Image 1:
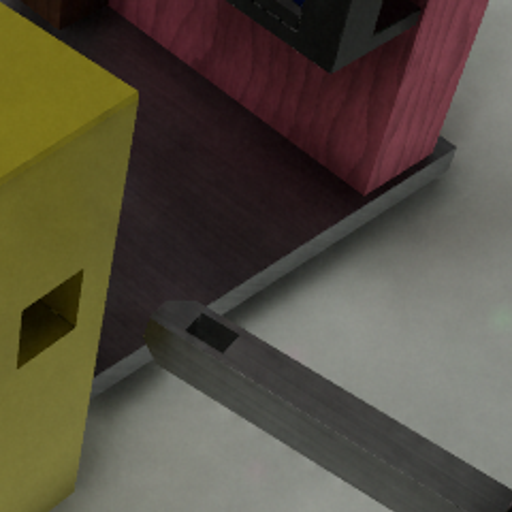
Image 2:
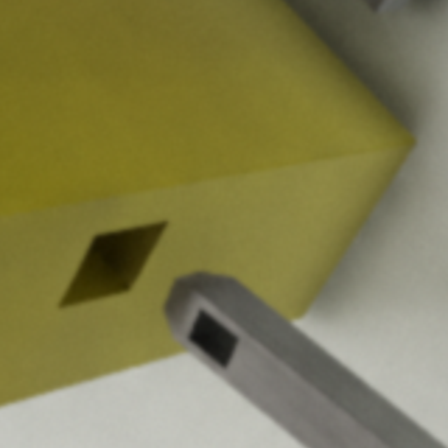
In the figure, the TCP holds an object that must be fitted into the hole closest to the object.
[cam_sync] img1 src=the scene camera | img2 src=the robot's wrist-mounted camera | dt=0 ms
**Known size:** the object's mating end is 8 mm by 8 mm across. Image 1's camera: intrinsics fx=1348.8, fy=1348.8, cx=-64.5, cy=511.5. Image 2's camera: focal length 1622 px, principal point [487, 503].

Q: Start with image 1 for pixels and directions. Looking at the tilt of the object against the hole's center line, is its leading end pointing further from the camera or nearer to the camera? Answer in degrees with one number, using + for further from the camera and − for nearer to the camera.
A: -8
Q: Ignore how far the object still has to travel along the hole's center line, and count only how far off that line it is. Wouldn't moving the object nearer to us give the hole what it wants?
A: Yes
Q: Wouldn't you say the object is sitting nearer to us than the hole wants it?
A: No
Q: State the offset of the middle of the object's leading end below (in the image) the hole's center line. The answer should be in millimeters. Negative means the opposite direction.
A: -9.5
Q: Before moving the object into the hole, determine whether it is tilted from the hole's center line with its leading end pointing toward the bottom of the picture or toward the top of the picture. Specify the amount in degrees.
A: Down, 5 degrees
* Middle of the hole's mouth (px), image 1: [49, 319]
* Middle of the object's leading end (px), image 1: [154, 319]
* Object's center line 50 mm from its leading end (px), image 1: [448, 499]
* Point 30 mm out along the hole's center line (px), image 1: [196, 432]
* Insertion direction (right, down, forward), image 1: [-0.68, -0.61, 0.41]
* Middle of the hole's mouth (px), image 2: [113, 264]
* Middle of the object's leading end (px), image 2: [180, 289]
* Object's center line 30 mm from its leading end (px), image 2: [354, 430]
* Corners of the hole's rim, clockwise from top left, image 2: [95, 235], [169, 220], [130, 291], [57, 308]
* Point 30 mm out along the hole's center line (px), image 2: [254, 424]
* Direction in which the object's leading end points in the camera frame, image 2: [-0.76, -0.61, 0.24]
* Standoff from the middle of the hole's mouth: 12.9 mm
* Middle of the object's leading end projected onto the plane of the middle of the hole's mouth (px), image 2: [118, 219]
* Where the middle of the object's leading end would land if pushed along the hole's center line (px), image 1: [92, 273]
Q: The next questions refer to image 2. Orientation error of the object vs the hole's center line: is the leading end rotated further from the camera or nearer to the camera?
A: Further
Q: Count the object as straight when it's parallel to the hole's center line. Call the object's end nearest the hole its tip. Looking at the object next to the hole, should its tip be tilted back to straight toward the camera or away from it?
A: Its tip should be tilted back toward the camera.
